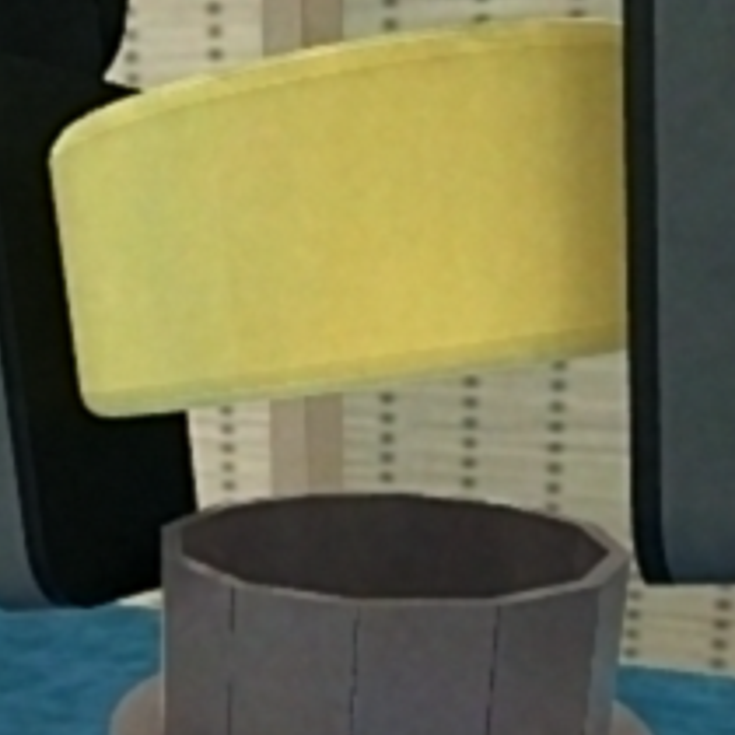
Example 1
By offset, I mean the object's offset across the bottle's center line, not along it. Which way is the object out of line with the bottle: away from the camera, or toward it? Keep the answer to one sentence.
It is out of line toward the camera.
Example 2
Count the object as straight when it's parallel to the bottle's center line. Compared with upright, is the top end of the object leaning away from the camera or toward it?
away
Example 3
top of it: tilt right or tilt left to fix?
right
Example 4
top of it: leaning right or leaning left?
left
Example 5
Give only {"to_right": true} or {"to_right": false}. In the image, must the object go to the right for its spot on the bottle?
{"to_right": true}
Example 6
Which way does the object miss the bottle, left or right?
left
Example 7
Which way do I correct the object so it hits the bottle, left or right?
right
